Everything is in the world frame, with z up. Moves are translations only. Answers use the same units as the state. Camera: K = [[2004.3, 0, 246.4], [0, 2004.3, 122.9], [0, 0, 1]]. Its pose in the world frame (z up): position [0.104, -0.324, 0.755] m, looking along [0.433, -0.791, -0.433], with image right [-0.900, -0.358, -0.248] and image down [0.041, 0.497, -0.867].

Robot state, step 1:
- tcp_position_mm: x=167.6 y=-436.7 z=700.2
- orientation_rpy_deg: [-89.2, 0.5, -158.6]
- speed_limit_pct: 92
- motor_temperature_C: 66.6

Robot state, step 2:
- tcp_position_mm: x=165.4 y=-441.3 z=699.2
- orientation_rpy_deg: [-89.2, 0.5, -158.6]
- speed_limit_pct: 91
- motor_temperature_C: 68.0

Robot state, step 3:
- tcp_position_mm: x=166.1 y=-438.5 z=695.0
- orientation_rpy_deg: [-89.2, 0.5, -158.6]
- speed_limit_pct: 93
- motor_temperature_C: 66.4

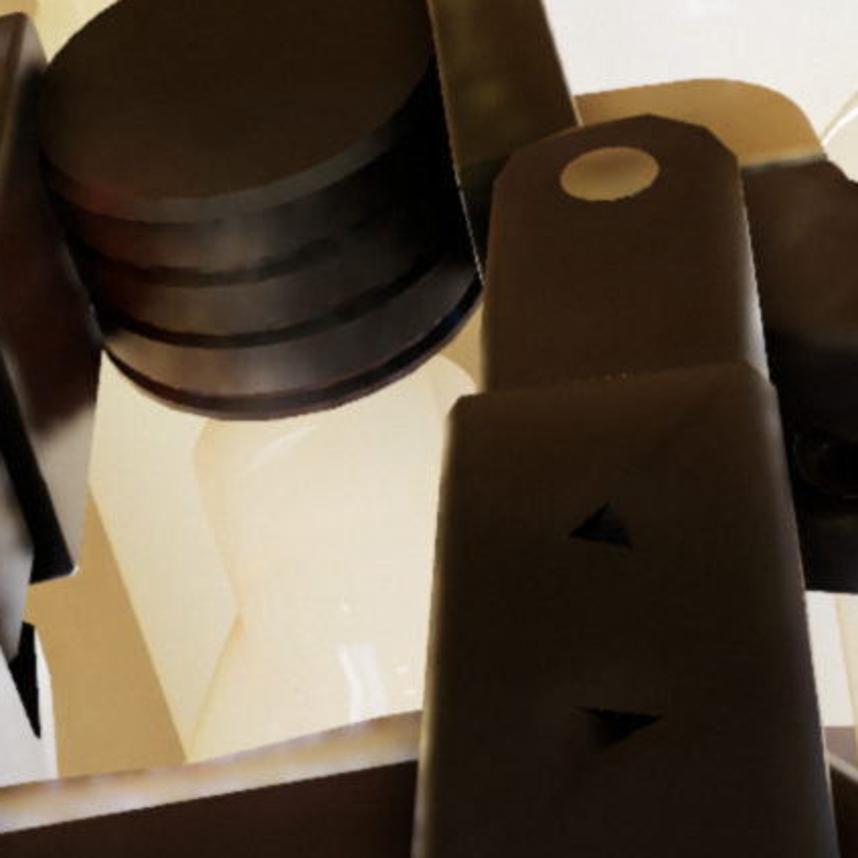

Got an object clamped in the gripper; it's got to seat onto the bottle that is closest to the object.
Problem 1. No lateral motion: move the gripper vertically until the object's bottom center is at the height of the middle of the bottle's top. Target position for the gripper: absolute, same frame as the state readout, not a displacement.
x=166.1 y=-438.5 z=670.2
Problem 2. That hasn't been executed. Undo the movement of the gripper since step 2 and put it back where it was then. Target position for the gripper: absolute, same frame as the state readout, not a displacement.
x=165.4 y=-441.3 z=699.2
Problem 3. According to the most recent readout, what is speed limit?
93%
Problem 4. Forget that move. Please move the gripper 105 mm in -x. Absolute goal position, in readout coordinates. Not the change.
x=61.1 y=-438.5 z=695.0
